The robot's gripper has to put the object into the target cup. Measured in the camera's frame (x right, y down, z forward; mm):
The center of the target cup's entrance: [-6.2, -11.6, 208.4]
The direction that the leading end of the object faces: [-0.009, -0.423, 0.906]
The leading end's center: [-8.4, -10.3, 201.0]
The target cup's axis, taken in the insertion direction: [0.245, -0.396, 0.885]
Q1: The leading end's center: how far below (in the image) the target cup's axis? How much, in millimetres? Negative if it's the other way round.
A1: -2
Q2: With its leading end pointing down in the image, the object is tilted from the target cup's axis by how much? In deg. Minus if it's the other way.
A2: -0.9
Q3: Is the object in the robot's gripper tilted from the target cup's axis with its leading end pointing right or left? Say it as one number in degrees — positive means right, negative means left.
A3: -14.7
